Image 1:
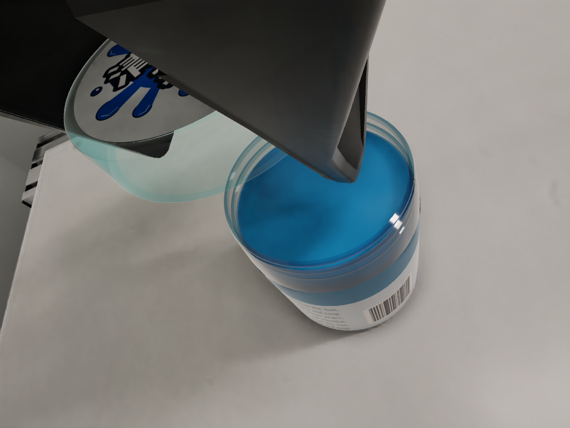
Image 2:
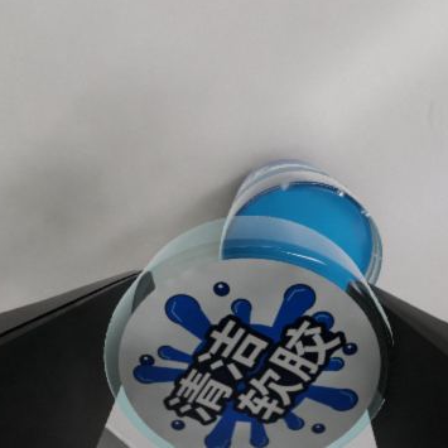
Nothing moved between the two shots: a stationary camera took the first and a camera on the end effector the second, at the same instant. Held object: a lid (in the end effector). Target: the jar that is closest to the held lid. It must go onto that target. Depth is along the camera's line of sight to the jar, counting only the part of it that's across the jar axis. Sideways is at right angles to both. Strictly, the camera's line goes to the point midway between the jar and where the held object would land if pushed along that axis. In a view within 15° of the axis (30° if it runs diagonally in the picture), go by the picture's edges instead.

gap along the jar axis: 34.1 mm
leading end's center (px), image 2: (253, 329)
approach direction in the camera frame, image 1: [0.31, 0.51, 0.80]
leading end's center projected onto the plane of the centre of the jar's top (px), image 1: (261, 176)
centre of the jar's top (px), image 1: (311, 175)
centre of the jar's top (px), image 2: (301, 264)
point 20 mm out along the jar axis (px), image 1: (293, 132)
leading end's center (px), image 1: (214, 98)
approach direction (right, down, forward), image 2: [-0.02, -0.31, 0.95]
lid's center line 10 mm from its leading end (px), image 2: (251, 356)
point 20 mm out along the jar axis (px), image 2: (309, 292)
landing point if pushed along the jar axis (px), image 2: (256, 270)
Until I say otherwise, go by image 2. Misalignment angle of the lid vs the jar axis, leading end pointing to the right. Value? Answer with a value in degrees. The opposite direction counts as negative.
1
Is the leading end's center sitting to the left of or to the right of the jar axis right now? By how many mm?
17.7 mm left
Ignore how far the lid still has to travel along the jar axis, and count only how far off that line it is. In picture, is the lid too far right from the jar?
No
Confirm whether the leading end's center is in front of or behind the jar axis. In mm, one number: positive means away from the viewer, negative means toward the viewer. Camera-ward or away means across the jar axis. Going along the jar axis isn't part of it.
0.5
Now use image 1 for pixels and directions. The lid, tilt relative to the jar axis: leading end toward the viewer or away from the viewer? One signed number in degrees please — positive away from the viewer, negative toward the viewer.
-1
